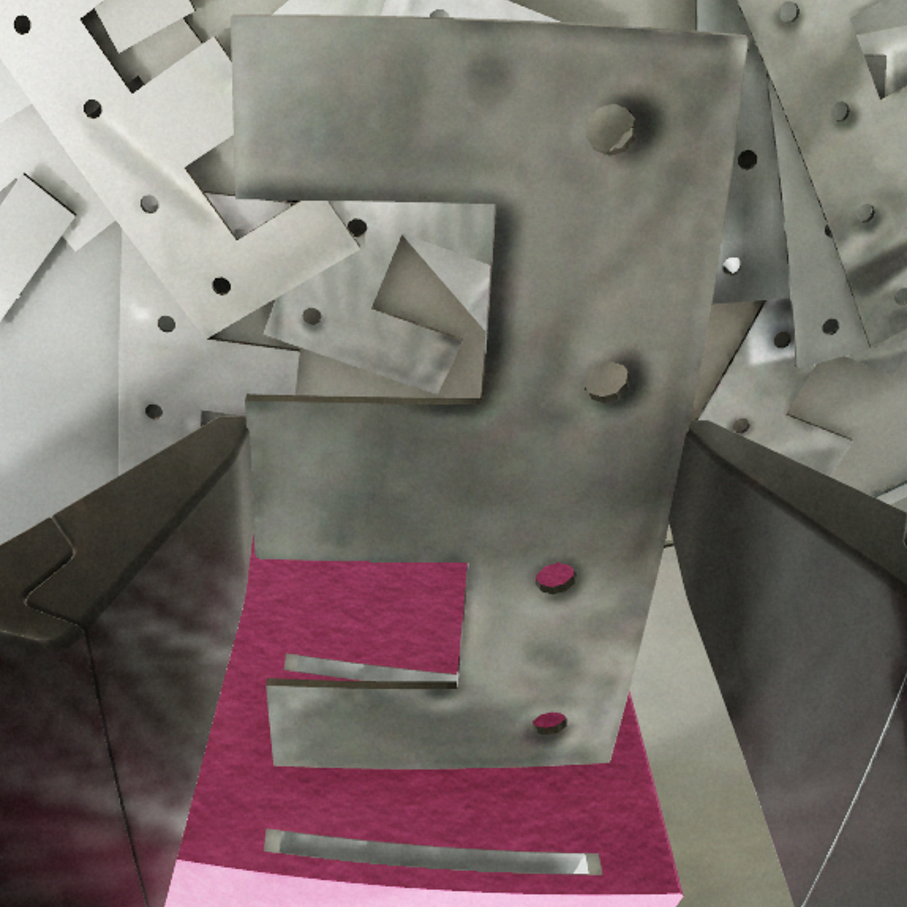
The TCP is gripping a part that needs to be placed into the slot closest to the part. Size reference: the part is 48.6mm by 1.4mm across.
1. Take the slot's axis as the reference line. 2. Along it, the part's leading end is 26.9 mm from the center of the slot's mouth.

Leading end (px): (443, 765)
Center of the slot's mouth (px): (437, 857)
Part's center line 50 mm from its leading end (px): (467, 491)
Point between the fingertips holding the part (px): (453, 465)
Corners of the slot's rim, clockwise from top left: (281, 831), (585, 853), (588, 873), (279, 852)
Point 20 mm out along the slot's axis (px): (465, 788)
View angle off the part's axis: 37.9°
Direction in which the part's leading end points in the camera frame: [-0.02, 0.92, 0.39]
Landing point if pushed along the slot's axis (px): (408, 862)
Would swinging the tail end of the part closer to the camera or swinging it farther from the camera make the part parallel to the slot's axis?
Farther
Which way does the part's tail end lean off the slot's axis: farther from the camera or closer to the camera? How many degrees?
Closer, 3.7°
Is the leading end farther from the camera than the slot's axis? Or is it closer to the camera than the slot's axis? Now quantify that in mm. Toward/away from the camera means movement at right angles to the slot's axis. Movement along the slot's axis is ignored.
Closer, 2.8 mm
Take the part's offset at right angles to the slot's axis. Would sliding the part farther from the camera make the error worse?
No
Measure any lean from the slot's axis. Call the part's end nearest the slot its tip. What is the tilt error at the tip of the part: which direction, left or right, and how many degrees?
Right, 8.1°
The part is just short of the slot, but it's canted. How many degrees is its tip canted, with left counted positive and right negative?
-8.1°
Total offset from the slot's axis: 5.1 mm
